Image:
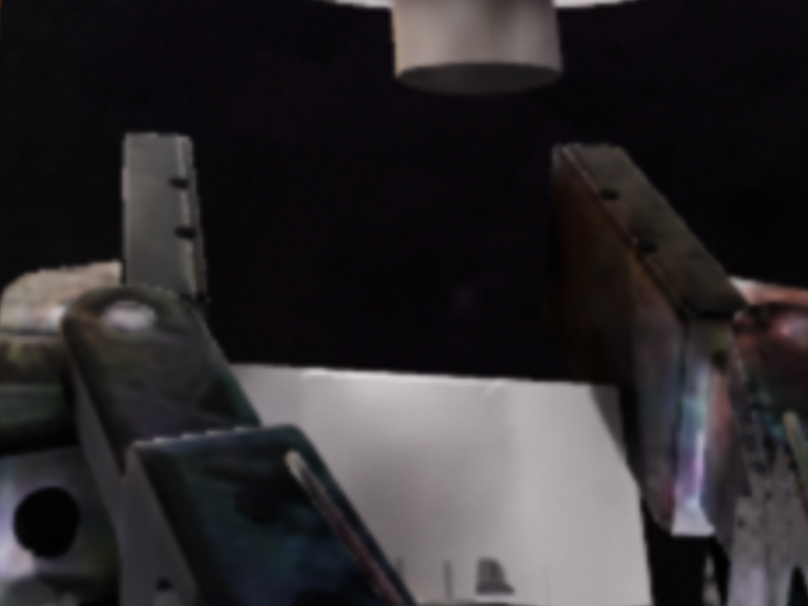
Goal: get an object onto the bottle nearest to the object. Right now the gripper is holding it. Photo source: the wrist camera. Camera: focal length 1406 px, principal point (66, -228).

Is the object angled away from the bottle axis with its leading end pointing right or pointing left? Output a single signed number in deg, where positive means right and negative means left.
+0.9
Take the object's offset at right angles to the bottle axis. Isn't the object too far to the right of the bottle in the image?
No
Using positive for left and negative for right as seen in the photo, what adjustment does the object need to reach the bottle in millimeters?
-11.8 mm
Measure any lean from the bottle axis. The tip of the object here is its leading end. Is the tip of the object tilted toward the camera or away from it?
away
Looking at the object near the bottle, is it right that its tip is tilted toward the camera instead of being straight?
No
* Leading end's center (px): (387, 376)
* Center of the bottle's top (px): (479, 78)
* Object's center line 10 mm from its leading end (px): (392, 484)
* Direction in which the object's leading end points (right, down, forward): [0.05, -0.91, 0.42]
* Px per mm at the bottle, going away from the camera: 1.8
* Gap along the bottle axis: 31.3 mm
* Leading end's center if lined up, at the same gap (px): (505, 380)
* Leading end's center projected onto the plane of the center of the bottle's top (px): (370, 73)
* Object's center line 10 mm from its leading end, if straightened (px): (394, 484)
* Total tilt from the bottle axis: 2.0 degrees
